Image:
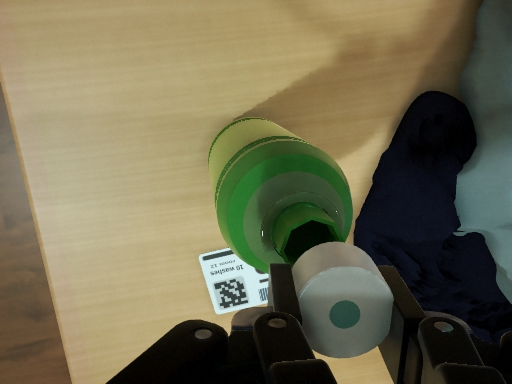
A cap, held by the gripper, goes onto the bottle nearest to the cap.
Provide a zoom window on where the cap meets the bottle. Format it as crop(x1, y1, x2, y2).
crop(230, 160, 410, 340)
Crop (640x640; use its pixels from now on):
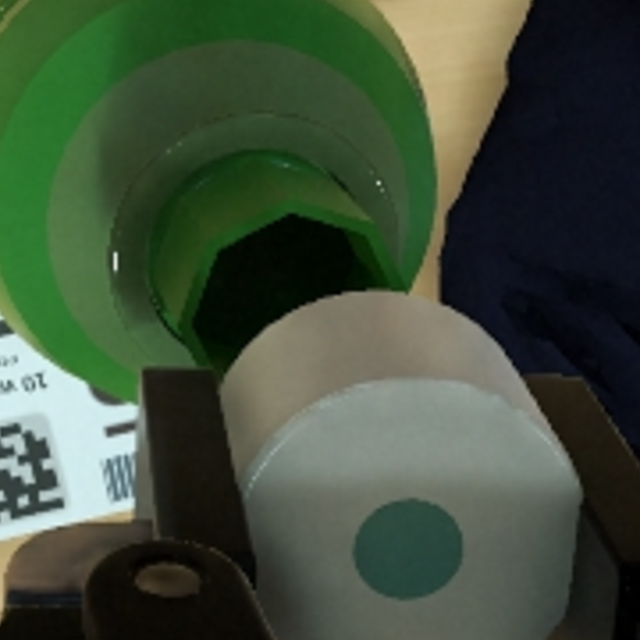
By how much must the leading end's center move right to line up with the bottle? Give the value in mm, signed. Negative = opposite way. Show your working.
Leading end at [367, 439], bottle at [295, 313]
Gap along the axis ≈ 21.2 mm
Pushed straight on, it lands at [311, 358]
Its miss has a component of 17.8 px right
Scale that way ≈ 9.46 px/mm
Offset = 17.8 / 9.46 = 1.9 mm
Answer: -1.9
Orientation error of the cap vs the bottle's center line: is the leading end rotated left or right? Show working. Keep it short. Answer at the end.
Leading end at [367, 439]
20 mm back along its center line: [406, 546]
If it were straight, that would be at [433, 536]
The difference has a component of 25.4 px left
At about 11.89 px/mm, that's 25.4 / 11.89 = 2.1 mm
Its rear end leans asin(2.1 / 20) = 6° that way, so its leading end points right
Answer: right
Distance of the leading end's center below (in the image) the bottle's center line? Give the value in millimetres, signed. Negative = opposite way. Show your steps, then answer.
Leading end at [367, 439], bottle at [295, 313]
Gap along the axis ≈ 21.2 mm
Pushed straight on, it lands at [311, 358]
Its miss has a component of 45.1 px down in the image
Scale that way ≈ 9.15 px/mm
Offset = 45.1 / 9.15 = 4.9 mm
Answer: 4.9
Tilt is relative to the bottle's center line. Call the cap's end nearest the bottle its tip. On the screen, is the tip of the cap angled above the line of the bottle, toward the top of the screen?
Yes
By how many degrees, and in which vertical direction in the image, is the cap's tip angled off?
2° up
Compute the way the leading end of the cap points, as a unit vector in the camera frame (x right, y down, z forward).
[-0.02, -0.26, 0.96]
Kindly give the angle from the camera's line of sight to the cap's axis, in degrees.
27 deg
